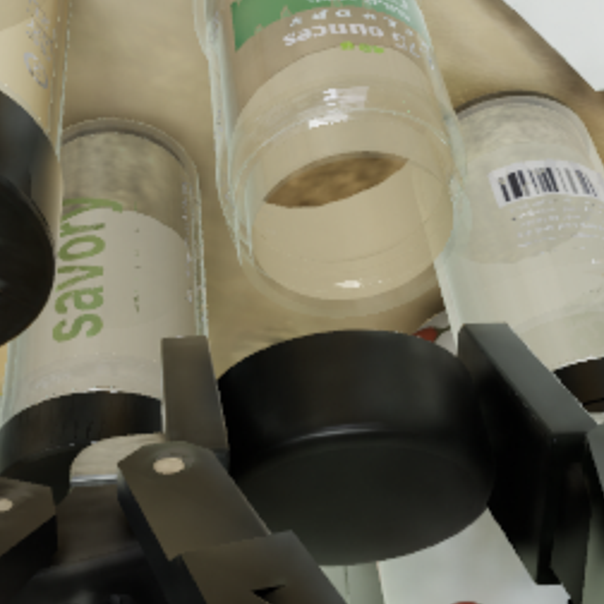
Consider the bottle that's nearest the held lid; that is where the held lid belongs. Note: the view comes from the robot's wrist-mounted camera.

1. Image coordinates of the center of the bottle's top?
(353, 238)
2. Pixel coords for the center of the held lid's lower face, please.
(335, 407)
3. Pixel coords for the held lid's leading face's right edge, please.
(473, 386)
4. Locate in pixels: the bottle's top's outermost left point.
(237, 259)
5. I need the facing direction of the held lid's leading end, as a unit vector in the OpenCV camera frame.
[-0.03, -0.78, 0.62]
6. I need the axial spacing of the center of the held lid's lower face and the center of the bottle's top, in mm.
26 mm
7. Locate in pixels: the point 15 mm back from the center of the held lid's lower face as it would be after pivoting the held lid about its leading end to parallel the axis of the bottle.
(348, 492)
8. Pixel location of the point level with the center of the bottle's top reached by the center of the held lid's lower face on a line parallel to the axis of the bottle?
(316, 285)
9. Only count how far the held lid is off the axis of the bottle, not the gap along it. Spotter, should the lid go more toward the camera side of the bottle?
Yes
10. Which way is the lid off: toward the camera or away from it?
Away from the camera, 9 mm.
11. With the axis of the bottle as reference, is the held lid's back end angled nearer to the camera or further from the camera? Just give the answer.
further
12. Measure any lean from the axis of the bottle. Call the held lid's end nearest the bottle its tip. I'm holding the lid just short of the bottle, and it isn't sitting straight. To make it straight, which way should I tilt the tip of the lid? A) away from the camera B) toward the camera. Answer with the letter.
A
